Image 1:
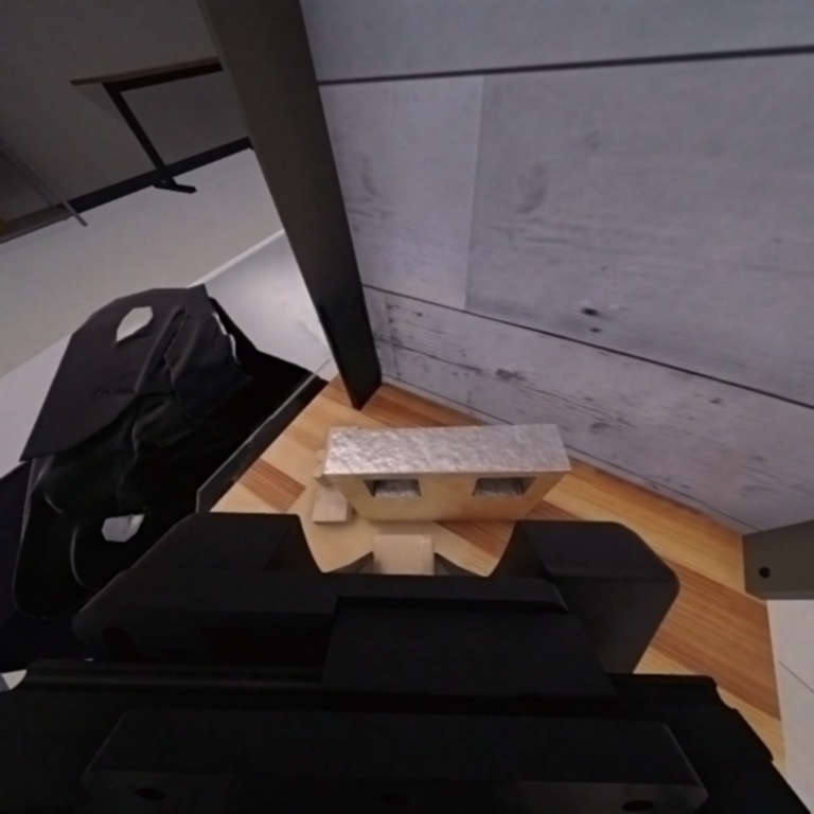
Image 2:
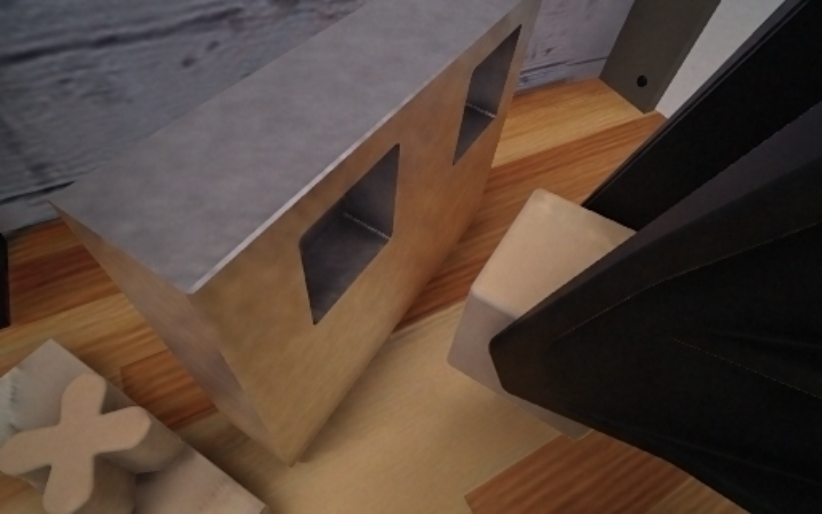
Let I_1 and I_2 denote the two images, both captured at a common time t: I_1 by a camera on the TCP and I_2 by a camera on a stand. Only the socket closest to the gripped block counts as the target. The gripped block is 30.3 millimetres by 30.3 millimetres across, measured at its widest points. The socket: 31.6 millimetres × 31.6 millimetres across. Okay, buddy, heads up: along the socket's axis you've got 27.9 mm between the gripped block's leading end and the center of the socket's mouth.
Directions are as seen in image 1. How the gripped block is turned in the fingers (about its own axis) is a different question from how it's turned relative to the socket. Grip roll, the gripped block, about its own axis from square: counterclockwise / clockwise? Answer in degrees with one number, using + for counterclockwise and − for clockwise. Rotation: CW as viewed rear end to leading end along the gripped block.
+5.3
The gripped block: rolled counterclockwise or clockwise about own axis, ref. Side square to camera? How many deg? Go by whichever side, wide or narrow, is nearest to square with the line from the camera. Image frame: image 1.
4.8° counterclockwise
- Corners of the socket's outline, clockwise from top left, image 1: (362, 479), (418, 478), (420, 496), (372, 497)
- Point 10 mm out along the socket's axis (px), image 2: (395, 260)
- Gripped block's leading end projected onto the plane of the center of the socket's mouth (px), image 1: (406, 488)
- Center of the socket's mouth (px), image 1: (393, 488)
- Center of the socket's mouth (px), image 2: (355, 237)
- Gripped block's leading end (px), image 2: (488, 276)
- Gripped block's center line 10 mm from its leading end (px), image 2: (532, 300)
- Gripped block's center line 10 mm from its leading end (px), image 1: (405, 560)
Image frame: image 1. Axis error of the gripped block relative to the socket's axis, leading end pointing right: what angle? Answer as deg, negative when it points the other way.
+0.3
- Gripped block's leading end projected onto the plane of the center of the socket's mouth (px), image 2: (376, 216)
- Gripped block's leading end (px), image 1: (406, 539)
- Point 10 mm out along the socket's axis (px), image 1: (392, 505)
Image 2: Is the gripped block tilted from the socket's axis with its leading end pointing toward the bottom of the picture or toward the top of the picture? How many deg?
0.2° down
